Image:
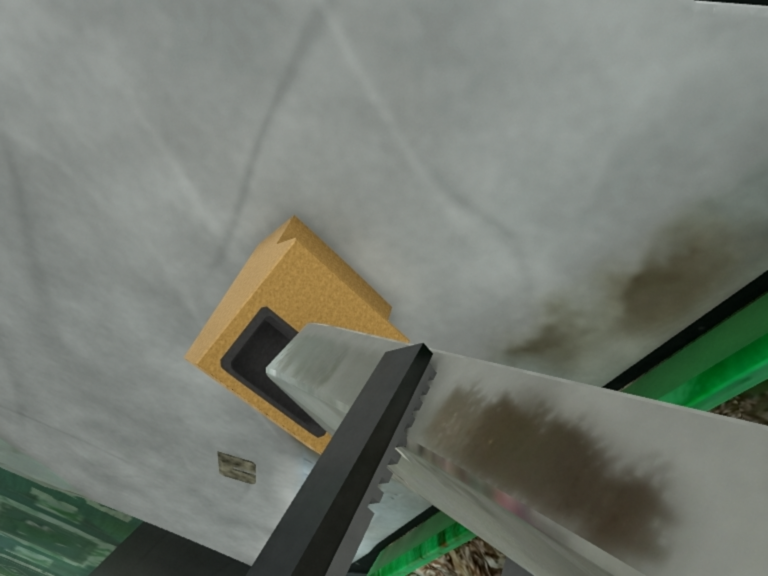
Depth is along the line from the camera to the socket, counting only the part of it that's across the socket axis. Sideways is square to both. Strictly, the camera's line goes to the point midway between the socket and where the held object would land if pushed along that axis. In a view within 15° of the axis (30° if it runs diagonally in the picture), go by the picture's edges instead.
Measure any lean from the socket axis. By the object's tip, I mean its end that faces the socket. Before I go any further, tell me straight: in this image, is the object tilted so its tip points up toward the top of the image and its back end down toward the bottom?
Yes
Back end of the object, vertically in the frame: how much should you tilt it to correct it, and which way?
4.1°, up
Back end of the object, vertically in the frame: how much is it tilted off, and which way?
4.1°, down
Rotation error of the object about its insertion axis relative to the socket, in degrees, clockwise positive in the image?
+5.7
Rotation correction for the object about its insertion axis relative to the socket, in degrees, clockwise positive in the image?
-5.7
